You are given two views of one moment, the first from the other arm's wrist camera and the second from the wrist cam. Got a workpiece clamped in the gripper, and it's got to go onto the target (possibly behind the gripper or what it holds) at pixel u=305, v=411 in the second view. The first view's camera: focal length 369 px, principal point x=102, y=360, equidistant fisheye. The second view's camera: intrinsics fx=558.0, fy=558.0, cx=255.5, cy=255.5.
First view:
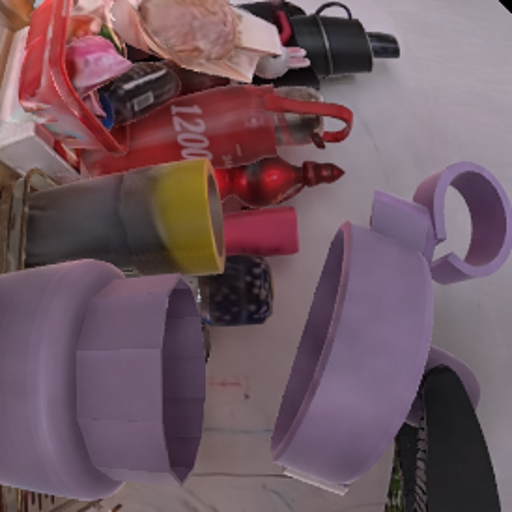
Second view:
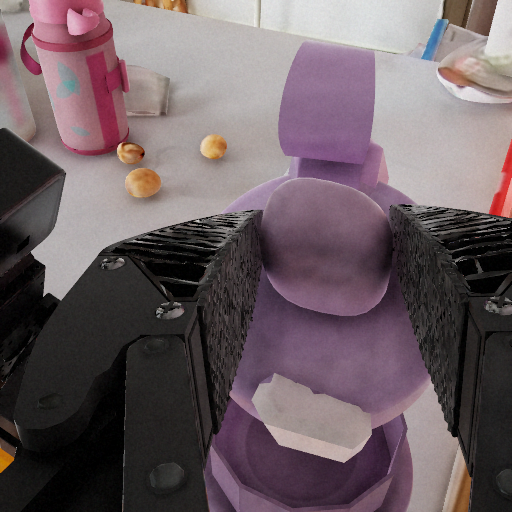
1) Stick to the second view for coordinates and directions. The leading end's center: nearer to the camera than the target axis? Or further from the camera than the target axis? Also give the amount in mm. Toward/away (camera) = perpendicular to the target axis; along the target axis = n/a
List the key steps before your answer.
The second view: leading end at x=321, y=312, target at x=305, y=411
The first view: leading end at x=309, y=340, target at x=188, y=380
Let g be the gap along the axis, d the offset away from the second view's camera, and s the offset to the right in the second view
s ≈ 0.8 mm
In the second view it looks 32.2 mm out along the axis: 0.51 g + 0.86 d = 32.2
In the first view it looks 40.2 mm out along the axis: 0.98 g - 0.06 d + 0.2 s = 40.2
Solving: g = 41.6 mm, d = 12.7 mm
So: 12.7 mm further
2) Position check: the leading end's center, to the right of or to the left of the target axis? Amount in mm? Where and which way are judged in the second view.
0.8 mm right
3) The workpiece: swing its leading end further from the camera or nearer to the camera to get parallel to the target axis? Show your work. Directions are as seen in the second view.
If it were straight, the workpiece would be seen about 41° from end-on
It's seen about 22° from end-on
Its tail end leans 41 - 22 = 19° nearer to the camera, so its leading end points further from the camera
So: Nearer
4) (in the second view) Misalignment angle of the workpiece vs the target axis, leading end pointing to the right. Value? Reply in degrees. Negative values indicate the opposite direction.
4
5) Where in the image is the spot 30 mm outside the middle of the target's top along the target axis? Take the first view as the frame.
x=275, y=379
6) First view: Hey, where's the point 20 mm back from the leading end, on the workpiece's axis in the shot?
x=363, y=360
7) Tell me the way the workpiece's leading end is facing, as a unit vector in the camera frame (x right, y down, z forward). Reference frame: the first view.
[-0.86, -0.32, 0.40]
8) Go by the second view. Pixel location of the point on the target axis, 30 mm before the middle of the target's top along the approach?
x=311, y=364
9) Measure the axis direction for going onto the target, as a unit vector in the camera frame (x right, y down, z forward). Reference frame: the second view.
[-0.01, 0.72, 0.70]
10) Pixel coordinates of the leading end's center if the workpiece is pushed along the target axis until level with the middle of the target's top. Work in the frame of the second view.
x=311, y=383
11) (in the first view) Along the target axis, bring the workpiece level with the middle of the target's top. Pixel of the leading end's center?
x=186, y=344
